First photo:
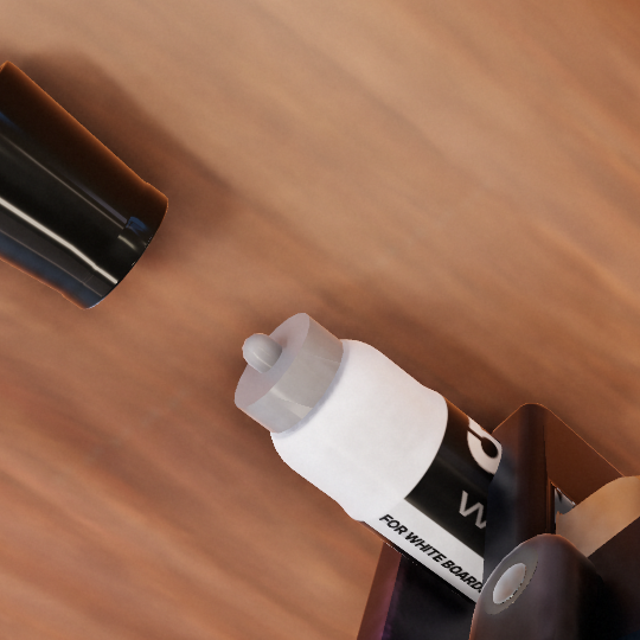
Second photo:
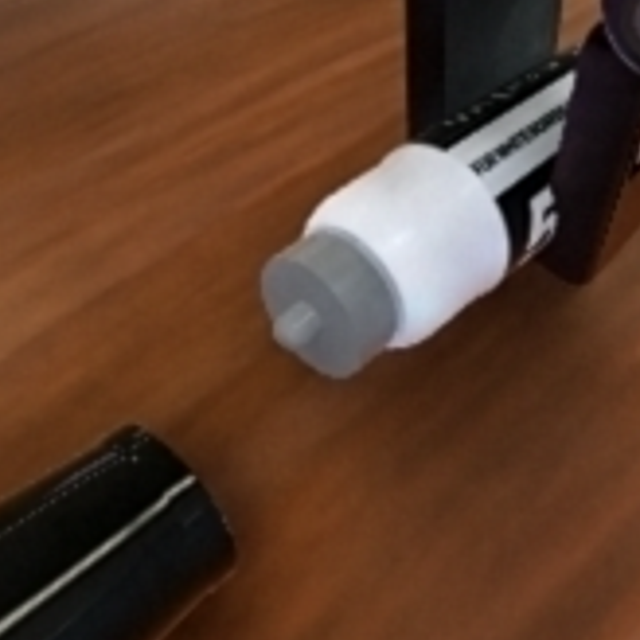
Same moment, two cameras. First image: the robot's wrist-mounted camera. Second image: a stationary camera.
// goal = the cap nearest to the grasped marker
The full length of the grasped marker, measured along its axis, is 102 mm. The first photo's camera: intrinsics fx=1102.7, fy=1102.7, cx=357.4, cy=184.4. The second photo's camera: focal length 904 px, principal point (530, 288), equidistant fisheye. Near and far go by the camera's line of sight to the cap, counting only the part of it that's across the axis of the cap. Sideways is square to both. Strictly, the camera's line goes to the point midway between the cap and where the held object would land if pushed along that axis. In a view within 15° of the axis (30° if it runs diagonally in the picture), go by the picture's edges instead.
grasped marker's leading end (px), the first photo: (246, 340)
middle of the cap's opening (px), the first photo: (125, 252)
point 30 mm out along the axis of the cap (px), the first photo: (322, 395)
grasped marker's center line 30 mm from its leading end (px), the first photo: (438, 486)
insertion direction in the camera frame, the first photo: [-0.73, -0.60, -0.33]
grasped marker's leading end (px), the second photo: (279, 341)
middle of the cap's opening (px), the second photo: (176, 499)
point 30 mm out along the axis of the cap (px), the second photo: (401, 326)
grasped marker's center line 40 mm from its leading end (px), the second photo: (532, 155)
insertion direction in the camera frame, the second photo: [-0.55, 0.46, -0.70]
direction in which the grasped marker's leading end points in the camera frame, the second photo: [-0.56, 0.50, -0.66]
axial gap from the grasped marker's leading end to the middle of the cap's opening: 15 mm
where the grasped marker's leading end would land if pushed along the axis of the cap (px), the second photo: (146, 435)
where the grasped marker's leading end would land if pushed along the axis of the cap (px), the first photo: (136, 260)
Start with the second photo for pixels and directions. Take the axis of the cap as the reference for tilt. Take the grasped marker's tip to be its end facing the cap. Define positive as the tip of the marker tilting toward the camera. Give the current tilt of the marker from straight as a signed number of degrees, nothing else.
-3
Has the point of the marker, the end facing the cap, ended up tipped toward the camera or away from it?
Away from it
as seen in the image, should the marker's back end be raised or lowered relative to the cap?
it should be lowered.
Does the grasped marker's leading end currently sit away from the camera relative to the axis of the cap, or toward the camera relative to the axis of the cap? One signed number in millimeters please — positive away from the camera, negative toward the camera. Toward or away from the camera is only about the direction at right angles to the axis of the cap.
-4
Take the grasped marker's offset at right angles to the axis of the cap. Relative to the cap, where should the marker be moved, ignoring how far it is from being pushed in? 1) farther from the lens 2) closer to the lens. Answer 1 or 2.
1
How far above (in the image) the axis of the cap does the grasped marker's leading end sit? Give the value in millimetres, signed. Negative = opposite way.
6
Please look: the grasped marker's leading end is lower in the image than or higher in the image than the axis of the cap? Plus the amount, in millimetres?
higher, 6 mm
